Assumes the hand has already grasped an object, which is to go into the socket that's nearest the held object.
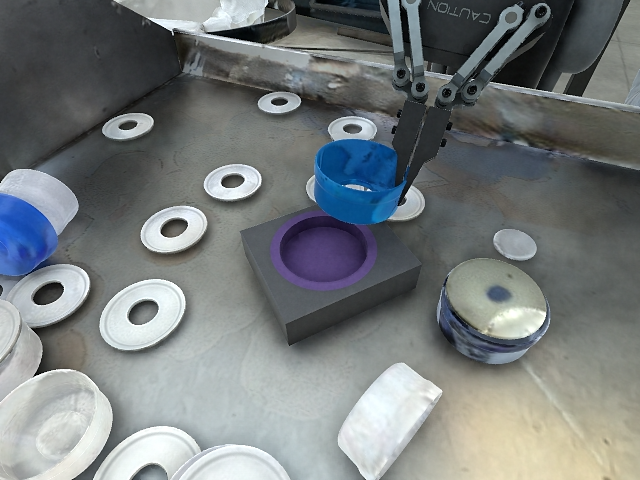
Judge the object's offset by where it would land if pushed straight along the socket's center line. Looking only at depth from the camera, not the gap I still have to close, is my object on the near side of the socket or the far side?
It's on the far side.
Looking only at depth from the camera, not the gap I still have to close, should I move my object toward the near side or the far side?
Toward the near side.
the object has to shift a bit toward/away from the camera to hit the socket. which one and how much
toward, 20 mm
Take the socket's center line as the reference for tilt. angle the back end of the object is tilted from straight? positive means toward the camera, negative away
-4°
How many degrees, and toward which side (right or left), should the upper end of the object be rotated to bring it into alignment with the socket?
6° to the left
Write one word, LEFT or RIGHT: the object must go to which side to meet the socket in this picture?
LEFT
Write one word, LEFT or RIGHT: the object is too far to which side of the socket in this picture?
RIGHT
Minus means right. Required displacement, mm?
21 mm
